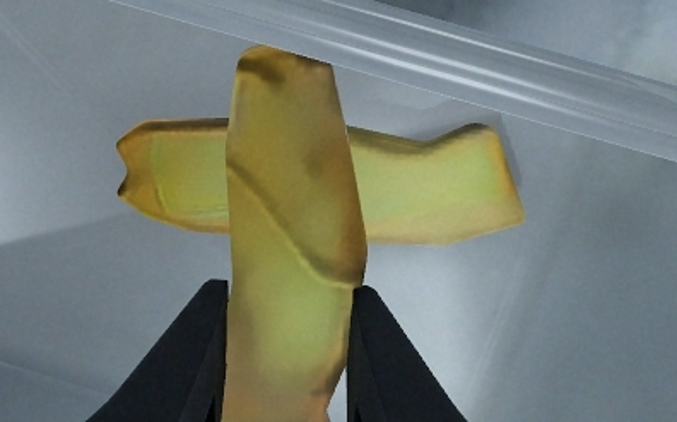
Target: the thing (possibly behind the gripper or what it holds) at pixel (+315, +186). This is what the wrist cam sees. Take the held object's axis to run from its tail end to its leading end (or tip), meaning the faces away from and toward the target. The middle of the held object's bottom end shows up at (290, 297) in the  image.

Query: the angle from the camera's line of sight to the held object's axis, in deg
43°
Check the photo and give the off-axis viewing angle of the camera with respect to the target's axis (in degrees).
28°
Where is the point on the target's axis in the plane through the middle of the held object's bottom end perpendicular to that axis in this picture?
(294, 286)
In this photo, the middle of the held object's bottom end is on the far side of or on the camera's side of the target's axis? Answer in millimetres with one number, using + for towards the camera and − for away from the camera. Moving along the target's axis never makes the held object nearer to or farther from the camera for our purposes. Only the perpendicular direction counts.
-2
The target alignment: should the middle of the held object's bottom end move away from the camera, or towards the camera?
Towards
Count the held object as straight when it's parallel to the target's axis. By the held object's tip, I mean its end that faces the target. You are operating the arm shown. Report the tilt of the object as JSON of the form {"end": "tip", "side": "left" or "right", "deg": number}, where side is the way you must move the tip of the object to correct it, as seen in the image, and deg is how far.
{"end": "tip", "side": "right", "deg": 7}
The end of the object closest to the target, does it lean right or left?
It leans left.
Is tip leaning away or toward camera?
toward
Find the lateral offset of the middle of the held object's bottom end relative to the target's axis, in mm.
2 mm
